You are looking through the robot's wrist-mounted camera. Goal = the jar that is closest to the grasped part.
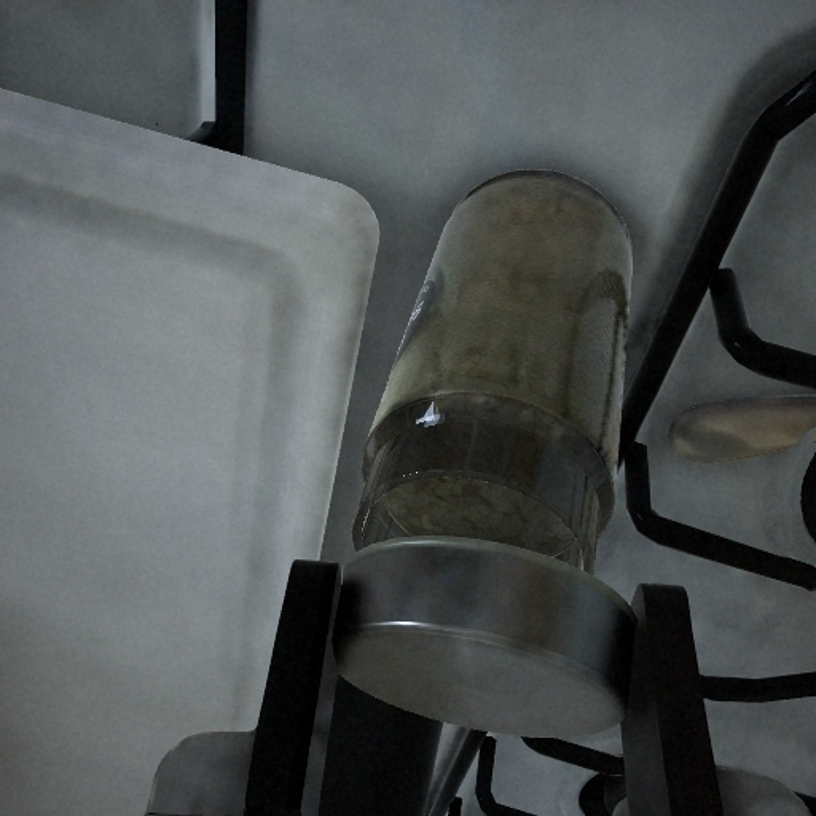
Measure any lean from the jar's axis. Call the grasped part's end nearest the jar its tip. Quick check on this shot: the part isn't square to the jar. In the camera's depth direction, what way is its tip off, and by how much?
Toward the camera, 14°
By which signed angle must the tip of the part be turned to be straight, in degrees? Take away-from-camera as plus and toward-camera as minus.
+14°
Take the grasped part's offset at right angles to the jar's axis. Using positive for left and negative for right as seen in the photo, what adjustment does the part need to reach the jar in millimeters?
+4.1 mm
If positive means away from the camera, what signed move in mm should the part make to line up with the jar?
-2.8 mm
